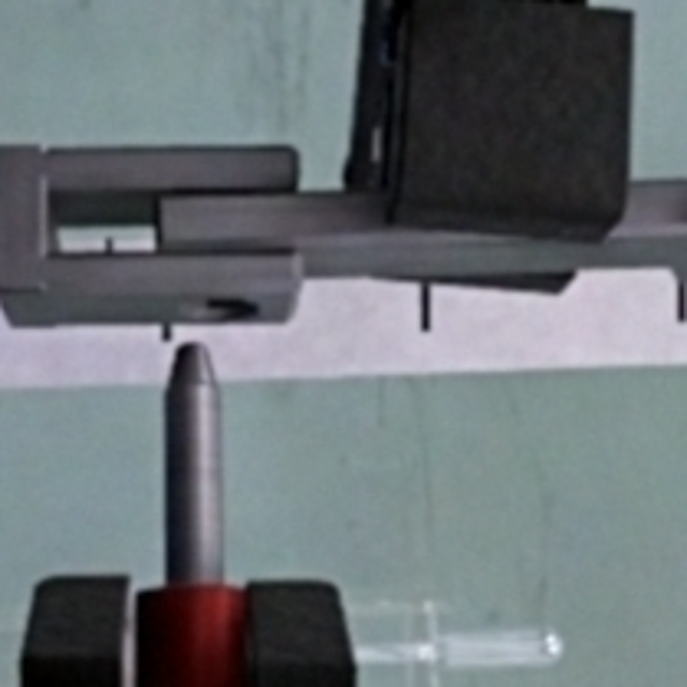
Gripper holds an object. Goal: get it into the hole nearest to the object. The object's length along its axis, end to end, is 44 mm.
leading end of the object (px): (191, 345)
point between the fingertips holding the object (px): (189, 673)
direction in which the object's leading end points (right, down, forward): [-0.02, -0.97, 0.24]

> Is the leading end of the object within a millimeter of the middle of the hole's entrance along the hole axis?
no
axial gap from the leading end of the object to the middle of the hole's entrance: 3.3 mm
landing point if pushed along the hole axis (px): (191, 308)

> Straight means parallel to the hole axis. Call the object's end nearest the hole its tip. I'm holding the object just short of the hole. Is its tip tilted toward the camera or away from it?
Away from the camera.

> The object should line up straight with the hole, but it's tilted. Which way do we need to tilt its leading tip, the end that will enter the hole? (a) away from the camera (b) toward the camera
b
